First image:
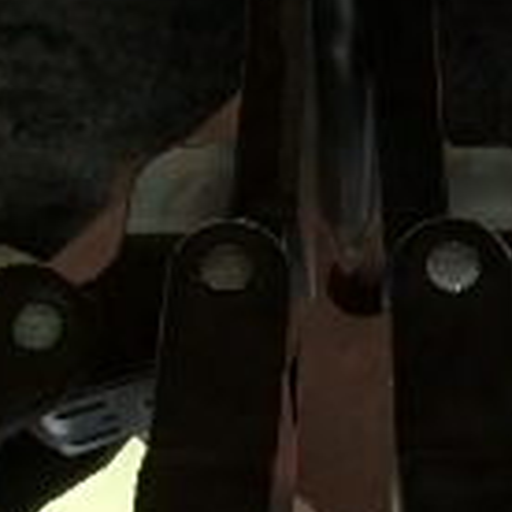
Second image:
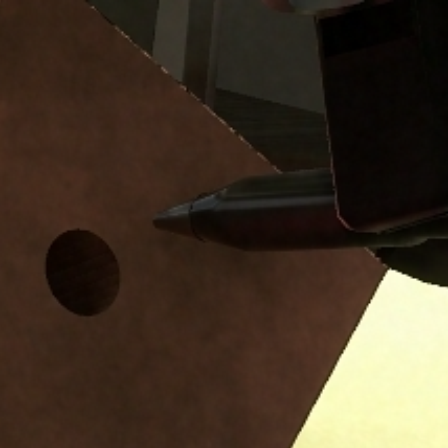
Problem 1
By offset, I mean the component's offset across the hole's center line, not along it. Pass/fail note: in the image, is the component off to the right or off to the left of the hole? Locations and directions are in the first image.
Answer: Off to the left
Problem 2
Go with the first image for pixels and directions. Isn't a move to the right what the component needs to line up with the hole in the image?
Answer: Yes
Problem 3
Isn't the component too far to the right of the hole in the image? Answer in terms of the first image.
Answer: No
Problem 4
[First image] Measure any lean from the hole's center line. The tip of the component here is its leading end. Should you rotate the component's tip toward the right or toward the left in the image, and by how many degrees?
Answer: Toward the left, 8°
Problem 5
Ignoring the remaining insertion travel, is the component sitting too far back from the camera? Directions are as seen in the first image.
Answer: No.
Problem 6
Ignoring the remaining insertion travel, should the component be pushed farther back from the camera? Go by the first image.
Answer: Yes.
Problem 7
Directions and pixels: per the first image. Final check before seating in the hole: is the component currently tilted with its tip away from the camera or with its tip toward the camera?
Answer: It is tilted with its tip 8° toward the camera.
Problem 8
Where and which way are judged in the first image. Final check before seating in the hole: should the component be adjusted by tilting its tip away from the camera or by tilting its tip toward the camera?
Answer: It should be adjusted by tilting its tip 8° away from the camera.
